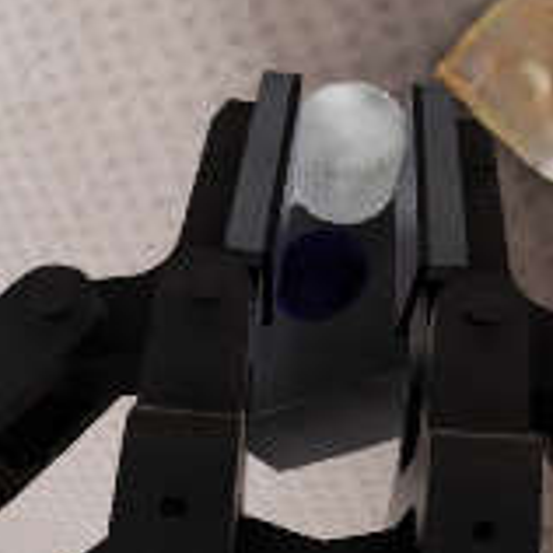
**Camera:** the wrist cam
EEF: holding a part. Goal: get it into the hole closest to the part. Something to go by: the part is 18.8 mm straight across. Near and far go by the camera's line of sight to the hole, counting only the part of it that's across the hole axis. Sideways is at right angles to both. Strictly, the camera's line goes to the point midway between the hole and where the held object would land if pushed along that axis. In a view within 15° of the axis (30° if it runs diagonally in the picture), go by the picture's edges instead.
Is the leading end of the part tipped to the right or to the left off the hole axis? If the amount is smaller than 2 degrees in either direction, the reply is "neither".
left

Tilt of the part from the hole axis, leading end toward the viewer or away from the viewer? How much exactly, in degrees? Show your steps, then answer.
Leading end at (343, 181)
20 mm back along its center line: (352, 124)
If it were straight, that would be at (309, 115)
The difference has a component of 23.3 px toward the viewer
At about 4.32 px/mm, that's 23.3 / 4.32 = 5.4 mm
Its rear end leans asin(5.4 / 20) = 16° that way, so its leading end points away from the viewer
=> away, 16 degrees

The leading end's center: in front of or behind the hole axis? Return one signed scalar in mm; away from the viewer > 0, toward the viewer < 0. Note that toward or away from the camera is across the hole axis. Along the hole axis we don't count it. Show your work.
Leading end at (343, 181), hole at (317, 273)
Gap along the axis ≈ 14.1 mm
Pushed straight in, it lands at (364, 219)
Its miss has a component of 22.8 px away from the viewer
Scale that way ≈ 4.07 px/mm
Offset = 22.8 / 4.07 = 5.6 mm
=> 5.6

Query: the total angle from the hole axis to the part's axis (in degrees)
22 degrees
